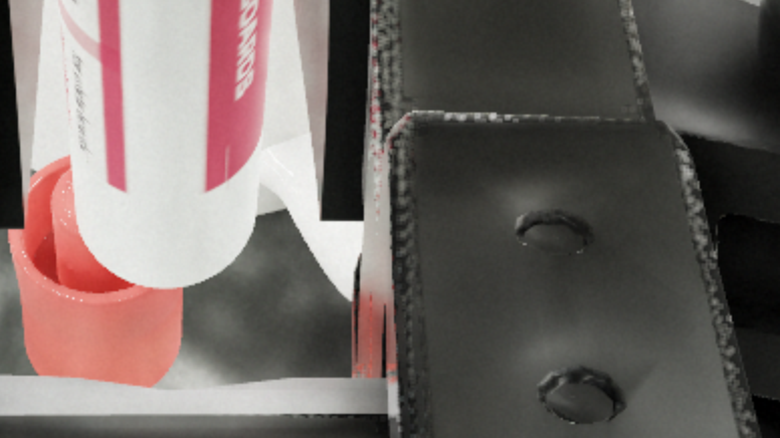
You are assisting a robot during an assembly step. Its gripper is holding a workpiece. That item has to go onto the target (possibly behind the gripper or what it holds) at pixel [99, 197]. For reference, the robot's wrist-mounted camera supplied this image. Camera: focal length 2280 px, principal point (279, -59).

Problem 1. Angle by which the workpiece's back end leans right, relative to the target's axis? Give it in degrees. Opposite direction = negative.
-1
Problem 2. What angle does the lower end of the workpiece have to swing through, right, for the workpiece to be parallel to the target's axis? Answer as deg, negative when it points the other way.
-1
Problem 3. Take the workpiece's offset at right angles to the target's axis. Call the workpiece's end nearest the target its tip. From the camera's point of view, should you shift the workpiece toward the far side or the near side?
The far side
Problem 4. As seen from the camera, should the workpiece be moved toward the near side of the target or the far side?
far
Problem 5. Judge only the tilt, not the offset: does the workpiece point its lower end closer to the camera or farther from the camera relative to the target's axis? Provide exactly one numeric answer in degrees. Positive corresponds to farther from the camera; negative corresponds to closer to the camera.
+7
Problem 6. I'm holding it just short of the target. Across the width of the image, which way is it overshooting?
To the right.
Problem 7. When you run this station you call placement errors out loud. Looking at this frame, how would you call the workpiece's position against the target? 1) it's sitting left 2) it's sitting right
2
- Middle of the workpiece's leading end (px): (166, 208)
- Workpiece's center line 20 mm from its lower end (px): (166, 106)
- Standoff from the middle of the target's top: 12.1 mm
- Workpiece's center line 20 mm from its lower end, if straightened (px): (167, 81)
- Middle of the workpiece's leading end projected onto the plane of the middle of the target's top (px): (165, 276)
